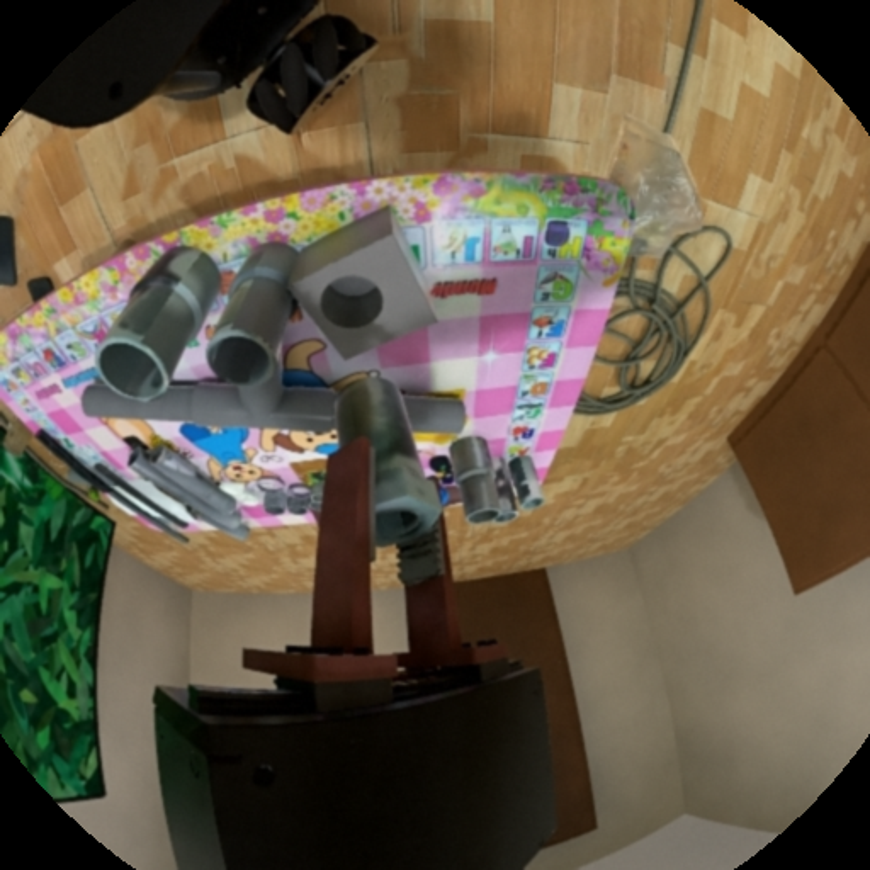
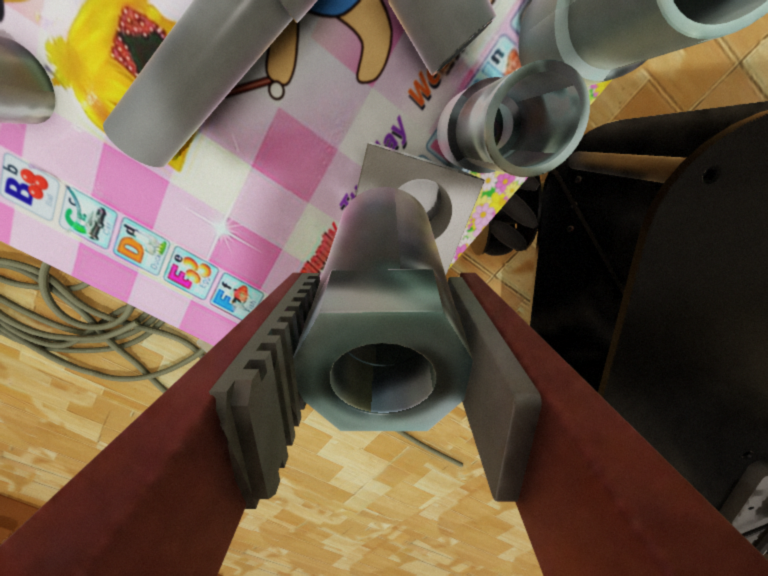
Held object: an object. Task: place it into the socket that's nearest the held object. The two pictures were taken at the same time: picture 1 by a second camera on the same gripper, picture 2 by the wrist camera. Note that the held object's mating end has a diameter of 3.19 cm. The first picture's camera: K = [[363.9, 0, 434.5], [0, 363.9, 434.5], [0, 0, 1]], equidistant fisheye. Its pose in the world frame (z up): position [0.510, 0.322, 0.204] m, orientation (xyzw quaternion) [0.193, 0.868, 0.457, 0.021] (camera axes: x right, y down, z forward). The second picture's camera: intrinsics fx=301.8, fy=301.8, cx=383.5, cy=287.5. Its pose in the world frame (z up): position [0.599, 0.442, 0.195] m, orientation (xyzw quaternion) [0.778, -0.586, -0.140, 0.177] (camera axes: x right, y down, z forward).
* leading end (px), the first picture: (368, 403)
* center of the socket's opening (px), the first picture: (351, 303)
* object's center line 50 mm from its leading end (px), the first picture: (386, 492)
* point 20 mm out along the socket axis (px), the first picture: (350, 324)
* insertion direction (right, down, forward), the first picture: [-0.14, -0.80, 0.58]
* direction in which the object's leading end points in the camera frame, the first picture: [-0.25, -0.73, 0.64]
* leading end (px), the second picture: (384, 232)
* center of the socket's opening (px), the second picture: (419, 213)
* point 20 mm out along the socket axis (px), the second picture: (423, 222)
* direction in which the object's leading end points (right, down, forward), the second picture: [0.01, -0.57, 0.82]
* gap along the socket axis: 59.3 mm
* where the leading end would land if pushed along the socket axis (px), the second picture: (385, 201)
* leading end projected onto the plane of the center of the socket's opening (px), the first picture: (367, 327)

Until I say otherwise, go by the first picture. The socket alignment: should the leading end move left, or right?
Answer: left

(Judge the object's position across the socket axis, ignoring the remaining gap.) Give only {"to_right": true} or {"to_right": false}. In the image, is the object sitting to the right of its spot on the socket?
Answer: {"to_right": true}

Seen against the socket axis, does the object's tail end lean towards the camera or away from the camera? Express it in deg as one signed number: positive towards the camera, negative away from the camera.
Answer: 6

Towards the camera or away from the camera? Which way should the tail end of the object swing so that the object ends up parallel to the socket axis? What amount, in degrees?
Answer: away, 6 degrees

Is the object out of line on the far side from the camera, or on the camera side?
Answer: On the far side from the camera, 17.0 mm.
